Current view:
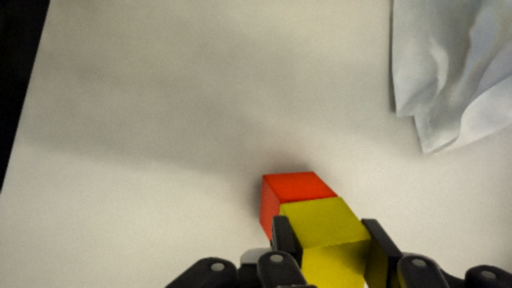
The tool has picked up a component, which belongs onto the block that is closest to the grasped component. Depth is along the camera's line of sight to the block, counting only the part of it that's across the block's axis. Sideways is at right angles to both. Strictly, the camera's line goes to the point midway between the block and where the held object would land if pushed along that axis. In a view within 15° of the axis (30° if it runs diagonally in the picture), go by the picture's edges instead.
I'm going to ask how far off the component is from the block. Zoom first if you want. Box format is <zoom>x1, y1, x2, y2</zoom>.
<zoom>220, 130, 350, 260</zoom>
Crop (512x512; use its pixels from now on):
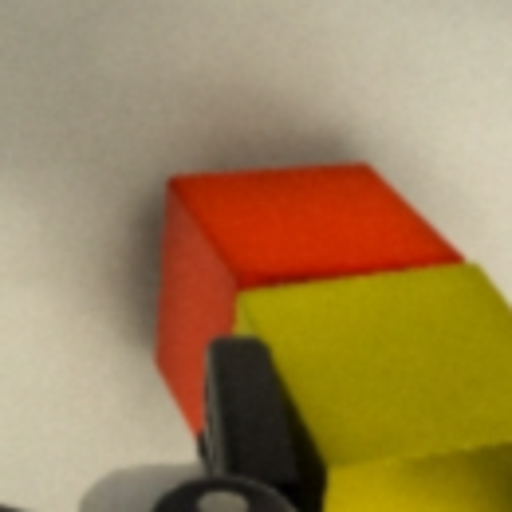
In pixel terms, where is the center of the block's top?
[347, 377]
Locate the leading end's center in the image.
[347, 380]
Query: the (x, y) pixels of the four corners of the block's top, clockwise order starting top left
[240, 279], [472, 257], [443, 466], [222, 496]
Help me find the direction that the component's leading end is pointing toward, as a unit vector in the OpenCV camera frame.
[-0.24, -0.43, 0.87]
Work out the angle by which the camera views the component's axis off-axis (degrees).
44°
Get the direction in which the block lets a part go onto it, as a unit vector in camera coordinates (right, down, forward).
[-0.28, -0.33, 0.90]
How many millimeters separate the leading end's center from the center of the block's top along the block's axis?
4 mm
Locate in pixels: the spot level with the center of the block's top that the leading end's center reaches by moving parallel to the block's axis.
[335, 364]
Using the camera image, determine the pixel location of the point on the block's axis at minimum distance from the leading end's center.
[359, 394]
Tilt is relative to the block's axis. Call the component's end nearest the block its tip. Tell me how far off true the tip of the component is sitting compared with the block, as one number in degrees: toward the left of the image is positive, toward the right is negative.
-6°
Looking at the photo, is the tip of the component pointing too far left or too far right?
It's pointing too far right.
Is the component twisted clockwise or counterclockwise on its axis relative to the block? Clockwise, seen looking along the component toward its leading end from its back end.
Counterclockwise
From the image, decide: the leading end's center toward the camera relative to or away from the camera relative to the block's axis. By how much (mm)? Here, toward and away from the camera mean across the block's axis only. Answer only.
Toward, 3 mm
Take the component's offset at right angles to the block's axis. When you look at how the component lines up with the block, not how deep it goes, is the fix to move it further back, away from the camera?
Yes
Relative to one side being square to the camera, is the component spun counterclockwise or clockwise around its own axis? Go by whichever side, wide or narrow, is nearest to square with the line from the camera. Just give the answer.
Clockwise
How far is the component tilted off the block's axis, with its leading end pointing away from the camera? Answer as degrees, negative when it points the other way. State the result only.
-3
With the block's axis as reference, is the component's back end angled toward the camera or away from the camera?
Away
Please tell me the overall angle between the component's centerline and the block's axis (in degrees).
7°
